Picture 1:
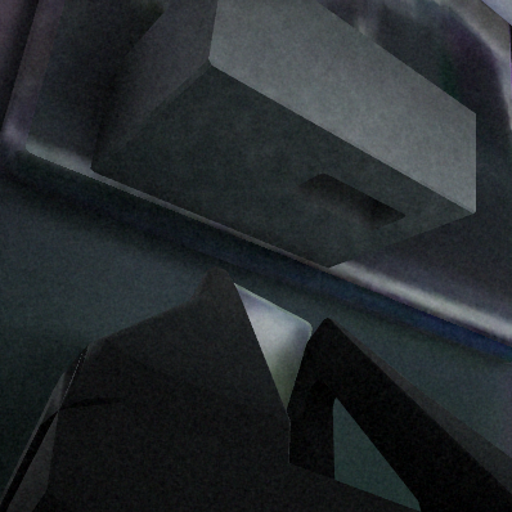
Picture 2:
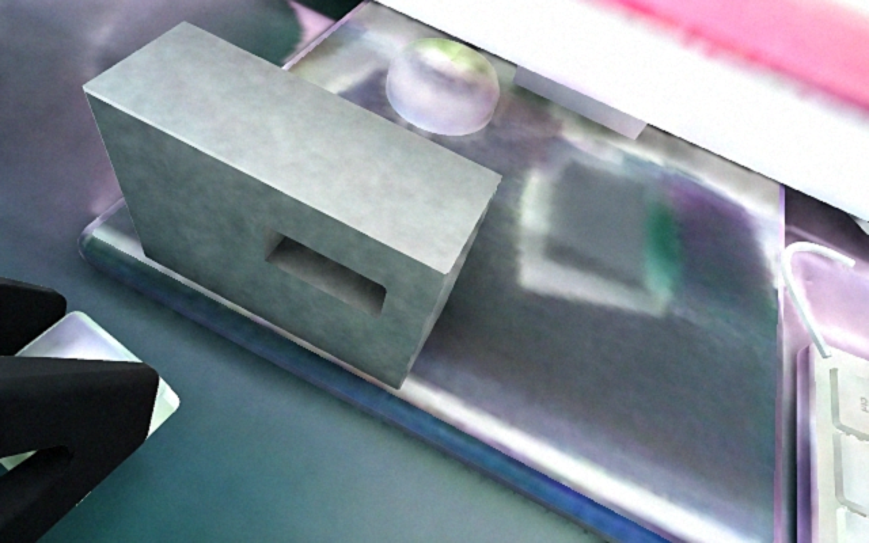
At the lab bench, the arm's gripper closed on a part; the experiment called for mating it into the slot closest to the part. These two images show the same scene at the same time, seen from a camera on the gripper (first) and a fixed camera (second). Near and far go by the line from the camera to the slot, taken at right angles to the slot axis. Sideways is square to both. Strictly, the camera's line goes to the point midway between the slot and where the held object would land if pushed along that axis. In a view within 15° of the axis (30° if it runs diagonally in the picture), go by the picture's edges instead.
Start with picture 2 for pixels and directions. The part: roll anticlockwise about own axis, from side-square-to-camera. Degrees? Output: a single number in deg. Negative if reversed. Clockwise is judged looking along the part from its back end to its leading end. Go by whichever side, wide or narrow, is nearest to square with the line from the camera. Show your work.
Across its leading end, its midline runs from x=86, y=317 to x=176, y=392
Square to the camera, that would run from x=77, y=305 to x=180, y=399
So it's rolled about 34° anticlockwise
Answer: +34
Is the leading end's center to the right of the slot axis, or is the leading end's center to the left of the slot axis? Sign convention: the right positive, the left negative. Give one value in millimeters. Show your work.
Leading end at x=130, y=353, slot at x=322, y=273
Gap along the axis ≈ 31.5 mm
Pushed straight in, it lands at x=237, y=238
Its miss has a component of 87.8 px to the left
Scale that way ≈ 4.87 px/mm
Offset = 87.8 / 4.87 = 18.0 mm
Answer: -18.0
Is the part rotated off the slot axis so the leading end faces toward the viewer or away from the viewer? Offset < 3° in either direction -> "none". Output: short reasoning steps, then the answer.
If it were straight, the part would be seen about 77° from end-on
It's seen about 87° from end-on
Its back end leans 87 - 77 = 10° away from the viewer, so its leading end points toward the viewer
Answer: toward
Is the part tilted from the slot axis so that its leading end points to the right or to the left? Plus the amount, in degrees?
right, 8°
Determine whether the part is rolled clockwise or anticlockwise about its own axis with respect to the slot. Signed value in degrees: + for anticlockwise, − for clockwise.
+6
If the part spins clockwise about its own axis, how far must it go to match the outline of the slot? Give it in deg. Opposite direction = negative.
+6
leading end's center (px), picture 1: x=260, y=303
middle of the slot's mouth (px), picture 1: x=349, y=203
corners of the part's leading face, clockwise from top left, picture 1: x=203, y=282, x=221, y=274, x=315, y=324, x=294, y=329
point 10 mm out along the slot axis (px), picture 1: x=346, y=240
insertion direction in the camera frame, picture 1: [0.09, -0.94, 0.33]
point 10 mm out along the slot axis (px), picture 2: x=295, y=309
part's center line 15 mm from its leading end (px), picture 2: x=54, y=418
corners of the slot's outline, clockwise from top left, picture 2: x=262, y=223, x=387, y=288, x=378, y=320, x=264, y=260
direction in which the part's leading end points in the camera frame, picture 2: [0.58, -0.66, 0.49]
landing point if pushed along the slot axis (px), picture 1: x=274, y=176
